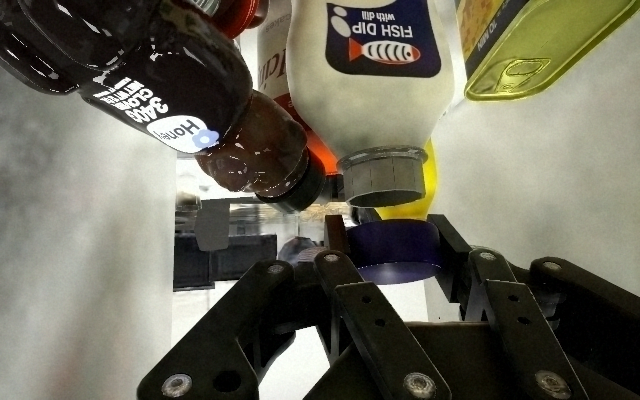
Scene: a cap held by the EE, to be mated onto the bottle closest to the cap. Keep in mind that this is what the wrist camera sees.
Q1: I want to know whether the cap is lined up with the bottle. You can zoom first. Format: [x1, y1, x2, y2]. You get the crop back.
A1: [330, 150, 480, 300]
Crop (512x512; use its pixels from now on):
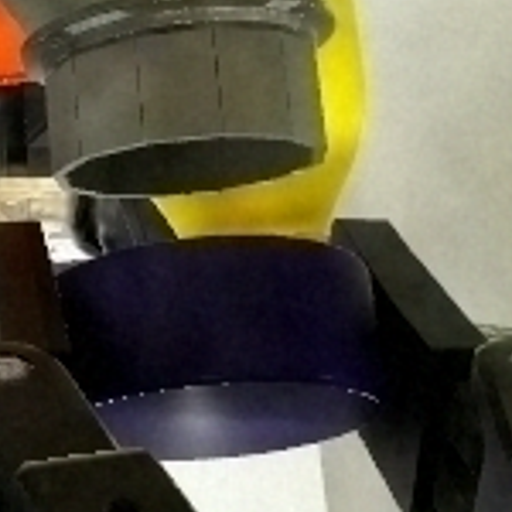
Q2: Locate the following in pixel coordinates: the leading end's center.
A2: [198, 291]
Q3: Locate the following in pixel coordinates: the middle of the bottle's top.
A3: [187, 169]
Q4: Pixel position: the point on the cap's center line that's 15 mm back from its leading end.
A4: [209, 410]
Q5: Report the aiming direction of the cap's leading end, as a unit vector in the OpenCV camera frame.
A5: [-0.02, -0.91, 0.42]
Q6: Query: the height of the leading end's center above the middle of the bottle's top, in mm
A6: 16 mm
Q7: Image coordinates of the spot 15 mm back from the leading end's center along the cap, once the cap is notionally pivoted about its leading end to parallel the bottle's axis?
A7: [210, 414]
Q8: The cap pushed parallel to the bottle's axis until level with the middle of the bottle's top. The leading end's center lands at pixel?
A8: [185, 165]
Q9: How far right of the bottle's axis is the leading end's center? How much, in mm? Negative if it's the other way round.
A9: 0
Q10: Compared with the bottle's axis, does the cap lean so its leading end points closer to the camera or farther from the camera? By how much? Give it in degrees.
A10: Farther, 12 degrees
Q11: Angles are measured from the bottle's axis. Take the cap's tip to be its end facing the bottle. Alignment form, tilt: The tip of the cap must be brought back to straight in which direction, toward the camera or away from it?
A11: The tip must be brought back 12° toward the camera.
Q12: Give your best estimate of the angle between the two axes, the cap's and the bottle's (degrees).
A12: 12 degrees
